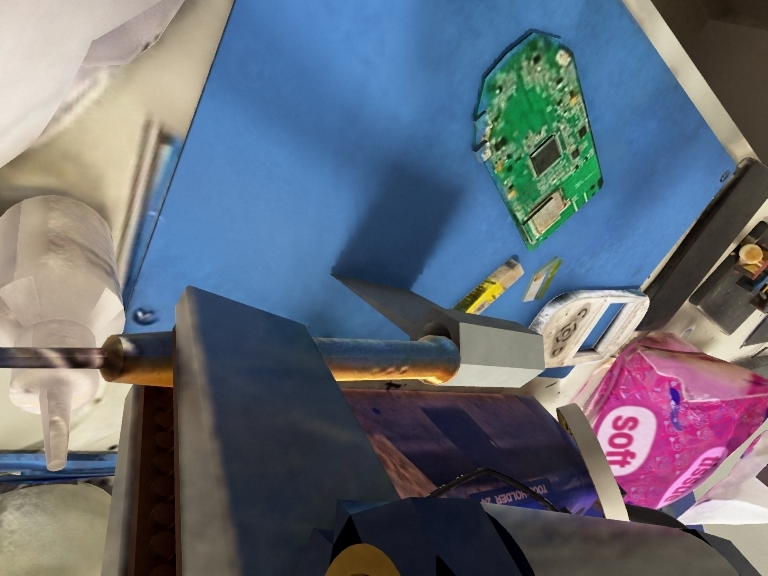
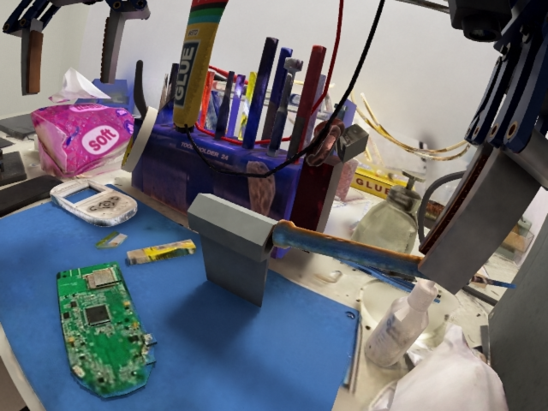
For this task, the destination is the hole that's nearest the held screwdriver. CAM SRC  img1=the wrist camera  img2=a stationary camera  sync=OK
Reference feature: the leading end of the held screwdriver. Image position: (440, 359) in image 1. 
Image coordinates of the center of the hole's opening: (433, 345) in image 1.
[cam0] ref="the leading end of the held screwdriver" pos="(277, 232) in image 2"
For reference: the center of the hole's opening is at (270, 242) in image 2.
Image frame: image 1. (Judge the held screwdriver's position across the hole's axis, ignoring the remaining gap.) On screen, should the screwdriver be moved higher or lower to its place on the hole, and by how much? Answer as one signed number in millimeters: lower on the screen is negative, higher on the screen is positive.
+4.5 mm
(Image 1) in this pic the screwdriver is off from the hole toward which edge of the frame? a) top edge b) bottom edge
b
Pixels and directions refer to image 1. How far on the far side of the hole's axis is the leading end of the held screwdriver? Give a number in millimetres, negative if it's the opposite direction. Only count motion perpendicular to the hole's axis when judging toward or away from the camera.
-5.7
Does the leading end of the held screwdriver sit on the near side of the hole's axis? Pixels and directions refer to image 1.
Yes
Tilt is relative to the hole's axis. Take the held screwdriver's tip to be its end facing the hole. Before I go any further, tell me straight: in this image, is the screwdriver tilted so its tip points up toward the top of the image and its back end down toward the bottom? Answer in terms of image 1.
Yes
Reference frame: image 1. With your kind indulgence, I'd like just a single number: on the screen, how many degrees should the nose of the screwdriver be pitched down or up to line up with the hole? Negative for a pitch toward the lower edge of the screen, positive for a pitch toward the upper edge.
-2°
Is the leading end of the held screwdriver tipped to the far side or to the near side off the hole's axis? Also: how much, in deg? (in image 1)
14° to the far side
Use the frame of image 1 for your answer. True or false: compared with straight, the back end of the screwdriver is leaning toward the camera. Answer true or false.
true
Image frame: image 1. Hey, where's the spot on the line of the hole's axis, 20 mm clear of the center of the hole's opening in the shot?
(388, 340)
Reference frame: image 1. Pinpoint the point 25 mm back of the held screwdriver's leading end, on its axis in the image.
(397, 359)
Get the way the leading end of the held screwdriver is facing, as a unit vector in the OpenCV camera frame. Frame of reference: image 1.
[0.57, 0.13, 0.81]
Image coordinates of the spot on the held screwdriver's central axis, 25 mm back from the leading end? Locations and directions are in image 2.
(321, 243)
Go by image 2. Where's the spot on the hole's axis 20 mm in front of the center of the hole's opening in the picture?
(304, 256)
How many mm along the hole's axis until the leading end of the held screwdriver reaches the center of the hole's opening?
2.3 mm
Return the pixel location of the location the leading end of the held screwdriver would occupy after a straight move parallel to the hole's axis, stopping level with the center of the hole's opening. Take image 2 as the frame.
(273, 231)
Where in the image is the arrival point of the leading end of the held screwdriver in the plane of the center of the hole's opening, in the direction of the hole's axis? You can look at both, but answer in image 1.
(445, 360)
